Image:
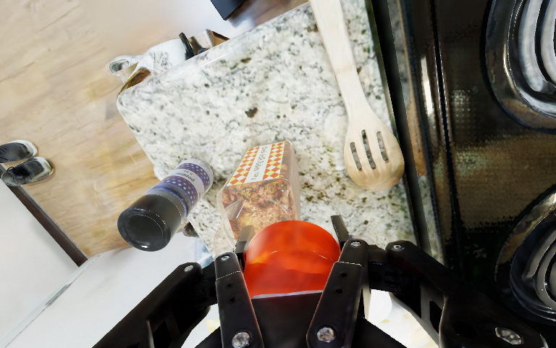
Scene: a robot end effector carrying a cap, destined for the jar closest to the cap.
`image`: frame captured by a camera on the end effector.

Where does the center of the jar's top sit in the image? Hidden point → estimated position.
x=252, y=250
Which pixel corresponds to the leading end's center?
x=293, y=257
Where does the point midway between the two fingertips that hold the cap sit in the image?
x=292, y=230
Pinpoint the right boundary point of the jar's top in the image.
x=292, y=255
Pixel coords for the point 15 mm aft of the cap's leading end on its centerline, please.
x=293, y=277
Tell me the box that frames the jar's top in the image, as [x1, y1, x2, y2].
[212, 216, 292, 279]
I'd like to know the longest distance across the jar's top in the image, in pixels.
81
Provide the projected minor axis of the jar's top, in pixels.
62
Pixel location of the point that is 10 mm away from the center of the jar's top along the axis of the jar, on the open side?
x=249, y=262
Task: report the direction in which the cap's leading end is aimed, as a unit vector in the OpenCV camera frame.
[0.04, -0.42, 0.91]
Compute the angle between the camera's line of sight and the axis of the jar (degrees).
43
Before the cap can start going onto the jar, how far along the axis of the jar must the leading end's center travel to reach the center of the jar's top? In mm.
3 mm
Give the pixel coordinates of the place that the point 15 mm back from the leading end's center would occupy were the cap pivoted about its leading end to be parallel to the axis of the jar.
x=293, y=277
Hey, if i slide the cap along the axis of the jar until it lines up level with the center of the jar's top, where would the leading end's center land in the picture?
x=293, y=253
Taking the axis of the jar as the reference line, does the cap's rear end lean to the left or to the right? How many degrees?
1° right
